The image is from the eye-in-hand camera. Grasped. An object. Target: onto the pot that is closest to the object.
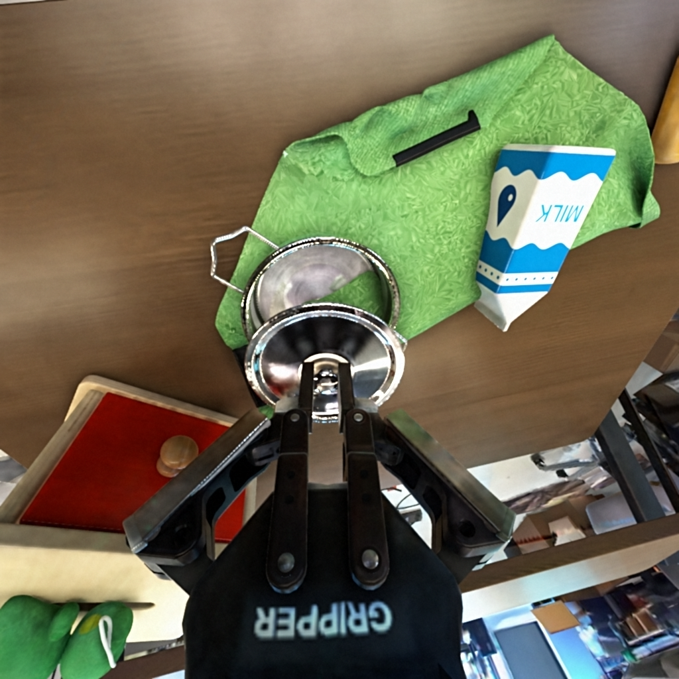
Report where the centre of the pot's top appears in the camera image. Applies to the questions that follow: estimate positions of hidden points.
(324, 318)
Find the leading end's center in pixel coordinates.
(325, 369)
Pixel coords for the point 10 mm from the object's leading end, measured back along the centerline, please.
(325, 380)
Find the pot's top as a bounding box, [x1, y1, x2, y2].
[239, 236, 401, 377]
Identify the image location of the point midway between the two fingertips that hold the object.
(325, 372)
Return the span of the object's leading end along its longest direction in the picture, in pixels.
158
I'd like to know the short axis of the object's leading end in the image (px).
118
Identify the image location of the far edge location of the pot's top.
(336, 376)
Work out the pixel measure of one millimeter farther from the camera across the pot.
1.4
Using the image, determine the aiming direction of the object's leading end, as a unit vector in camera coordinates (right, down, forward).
[-0.04, -0.60, 0.80]
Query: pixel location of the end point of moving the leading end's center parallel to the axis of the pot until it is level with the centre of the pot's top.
(323, 357)
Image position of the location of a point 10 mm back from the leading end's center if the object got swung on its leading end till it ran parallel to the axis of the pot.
(327, 380)
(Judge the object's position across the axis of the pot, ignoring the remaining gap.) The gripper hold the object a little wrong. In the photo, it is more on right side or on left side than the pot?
Left side
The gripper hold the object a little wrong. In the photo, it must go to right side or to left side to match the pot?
Right side
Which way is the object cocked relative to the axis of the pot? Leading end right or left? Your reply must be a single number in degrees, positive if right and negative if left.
8
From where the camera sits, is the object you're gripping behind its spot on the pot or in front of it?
Behind
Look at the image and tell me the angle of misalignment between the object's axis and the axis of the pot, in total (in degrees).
8
